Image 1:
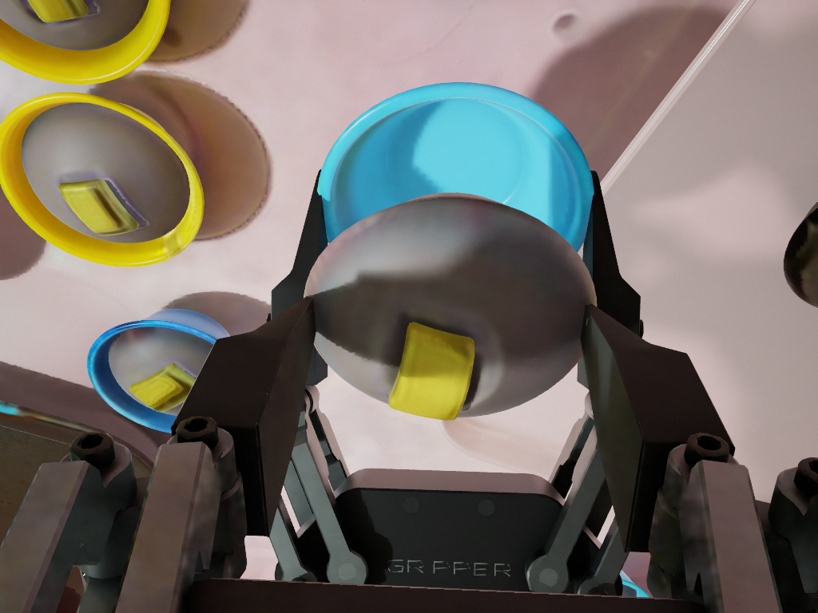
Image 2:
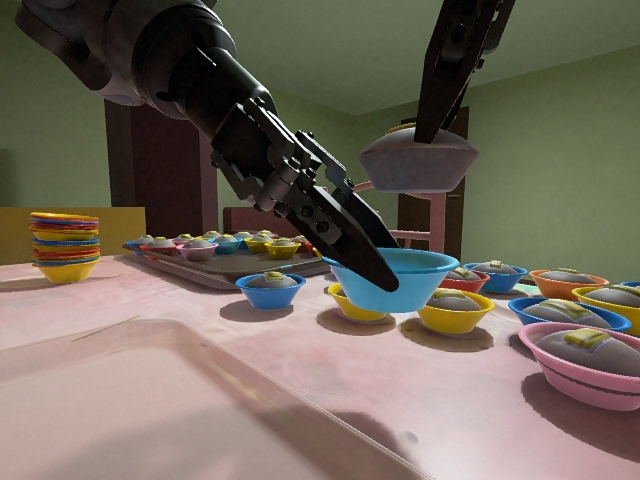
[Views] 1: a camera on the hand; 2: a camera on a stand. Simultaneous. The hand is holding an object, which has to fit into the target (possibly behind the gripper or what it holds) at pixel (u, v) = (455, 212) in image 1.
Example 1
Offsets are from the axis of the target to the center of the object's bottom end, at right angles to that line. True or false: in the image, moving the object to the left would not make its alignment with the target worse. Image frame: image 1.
False

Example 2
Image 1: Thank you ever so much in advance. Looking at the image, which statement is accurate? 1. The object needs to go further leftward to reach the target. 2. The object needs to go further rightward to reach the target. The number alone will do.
2

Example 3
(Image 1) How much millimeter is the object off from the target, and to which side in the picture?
0.7 mm to the left

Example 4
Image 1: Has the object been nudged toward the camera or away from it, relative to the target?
Toward it

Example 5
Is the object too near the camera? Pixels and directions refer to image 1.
Yes

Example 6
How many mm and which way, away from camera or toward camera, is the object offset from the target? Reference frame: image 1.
13.2 mm toward the camera.
